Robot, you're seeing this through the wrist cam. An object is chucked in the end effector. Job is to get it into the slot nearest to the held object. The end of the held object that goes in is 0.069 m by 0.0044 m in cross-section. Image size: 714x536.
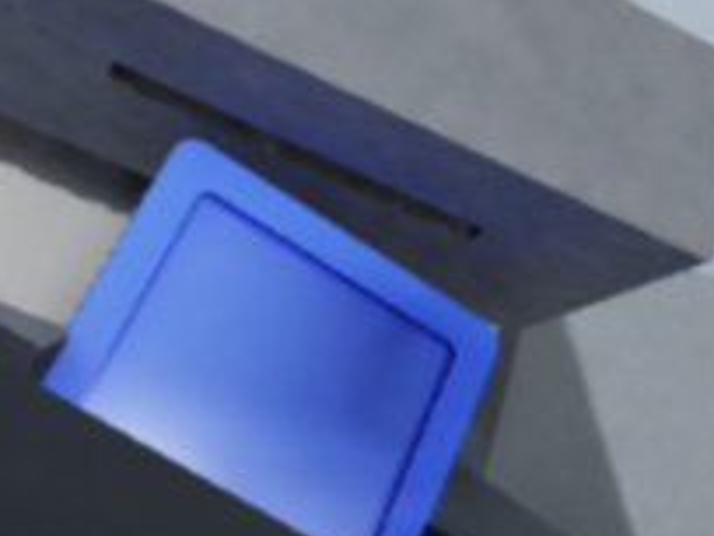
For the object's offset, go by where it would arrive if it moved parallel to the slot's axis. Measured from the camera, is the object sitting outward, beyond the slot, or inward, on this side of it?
Outward

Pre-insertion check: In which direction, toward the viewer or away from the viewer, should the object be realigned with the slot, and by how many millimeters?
Toward the viewer, 9.8 mm

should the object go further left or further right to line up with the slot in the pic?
further left

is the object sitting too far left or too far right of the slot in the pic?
too far right

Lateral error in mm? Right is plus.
11.6 mm

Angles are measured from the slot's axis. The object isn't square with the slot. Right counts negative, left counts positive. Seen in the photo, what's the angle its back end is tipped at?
9°
